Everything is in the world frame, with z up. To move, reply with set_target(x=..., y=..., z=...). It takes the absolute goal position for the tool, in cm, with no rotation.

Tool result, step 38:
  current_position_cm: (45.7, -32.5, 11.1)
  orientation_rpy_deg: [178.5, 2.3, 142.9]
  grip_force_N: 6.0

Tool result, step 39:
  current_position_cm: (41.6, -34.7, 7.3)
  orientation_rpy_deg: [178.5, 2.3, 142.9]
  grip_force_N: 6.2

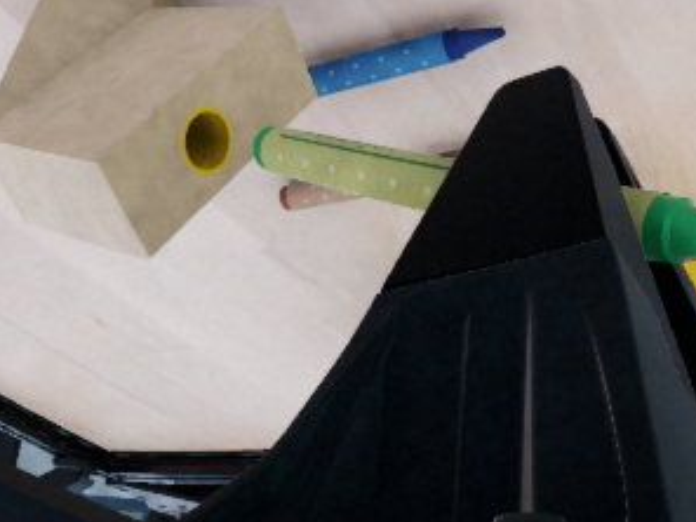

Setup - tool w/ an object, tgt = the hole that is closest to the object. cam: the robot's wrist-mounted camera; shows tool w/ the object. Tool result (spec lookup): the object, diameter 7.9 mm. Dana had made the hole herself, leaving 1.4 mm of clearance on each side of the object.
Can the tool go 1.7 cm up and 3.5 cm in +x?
set_target(x=45.1, y=-34.7, z=9.0)
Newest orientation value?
[178.5, 2.3, 142.9]
